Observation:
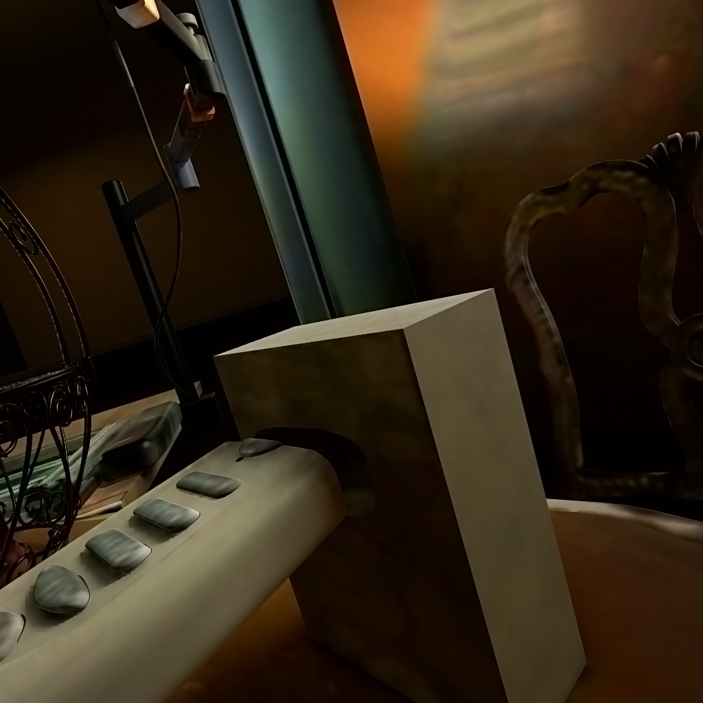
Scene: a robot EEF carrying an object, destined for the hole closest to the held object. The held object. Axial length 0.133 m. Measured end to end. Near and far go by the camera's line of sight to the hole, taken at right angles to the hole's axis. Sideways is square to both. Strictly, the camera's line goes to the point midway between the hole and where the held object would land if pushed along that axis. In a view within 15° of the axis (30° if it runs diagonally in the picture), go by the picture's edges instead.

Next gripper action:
Tilt the object's back end 8° up in the image, pivoting on its leading end. Shift the object 2.7 mm down in the image and 10.6 mm away from the camera. Then guide it straight in.
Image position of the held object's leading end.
(283, 473)
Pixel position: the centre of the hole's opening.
(309, 469)
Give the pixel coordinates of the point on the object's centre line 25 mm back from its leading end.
(201, 541)
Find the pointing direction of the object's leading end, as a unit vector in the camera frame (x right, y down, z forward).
[0.64, -0.45, 0.63]
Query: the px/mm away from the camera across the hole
1.7
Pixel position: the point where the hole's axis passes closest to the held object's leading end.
(273, 491)
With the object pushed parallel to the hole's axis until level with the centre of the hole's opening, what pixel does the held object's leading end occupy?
(321, 450)
